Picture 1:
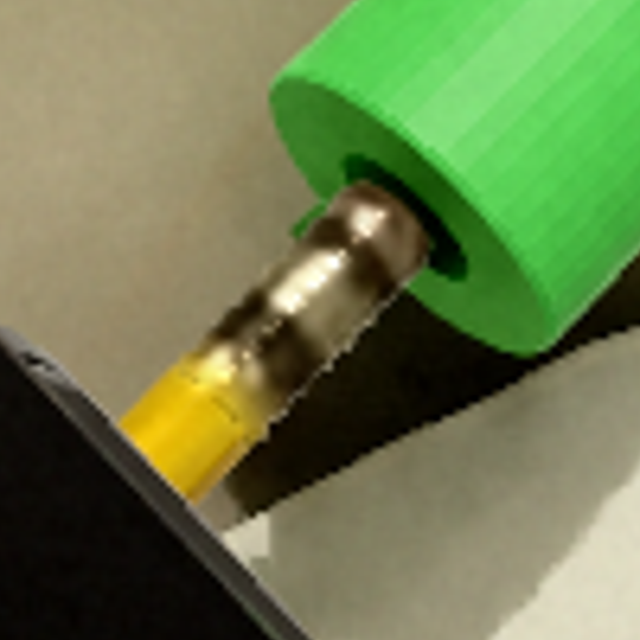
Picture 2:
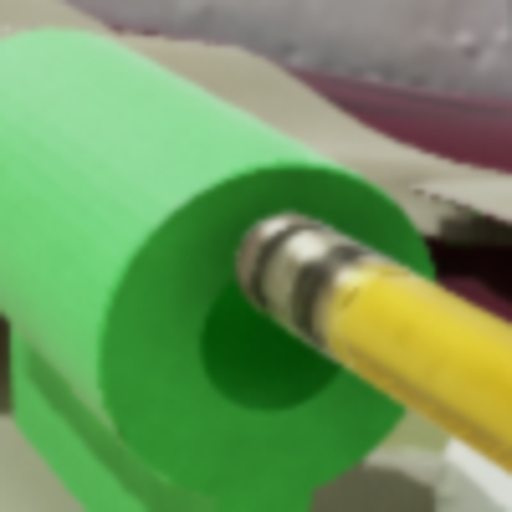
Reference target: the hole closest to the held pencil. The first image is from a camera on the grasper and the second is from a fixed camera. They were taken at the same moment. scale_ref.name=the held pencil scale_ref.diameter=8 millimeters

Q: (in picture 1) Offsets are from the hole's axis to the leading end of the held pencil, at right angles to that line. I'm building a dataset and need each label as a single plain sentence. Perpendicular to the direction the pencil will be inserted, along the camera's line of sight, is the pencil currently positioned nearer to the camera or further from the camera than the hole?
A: It is positioned nearer to the camera.
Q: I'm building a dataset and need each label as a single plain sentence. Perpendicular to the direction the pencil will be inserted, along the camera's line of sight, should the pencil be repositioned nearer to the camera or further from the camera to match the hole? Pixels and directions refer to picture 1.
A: It should be repositioned further from the camera.
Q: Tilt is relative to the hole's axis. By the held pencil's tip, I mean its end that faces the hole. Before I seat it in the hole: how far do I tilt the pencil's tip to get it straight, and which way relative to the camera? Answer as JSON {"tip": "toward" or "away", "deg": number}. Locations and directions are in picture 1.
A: {"tip": "toward", "deg": 2}
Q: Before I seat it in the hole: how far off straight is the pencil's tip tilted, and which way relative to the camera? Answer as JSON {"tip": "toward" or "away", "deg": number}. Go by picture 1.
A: {"tip": "away", "deg": 2}
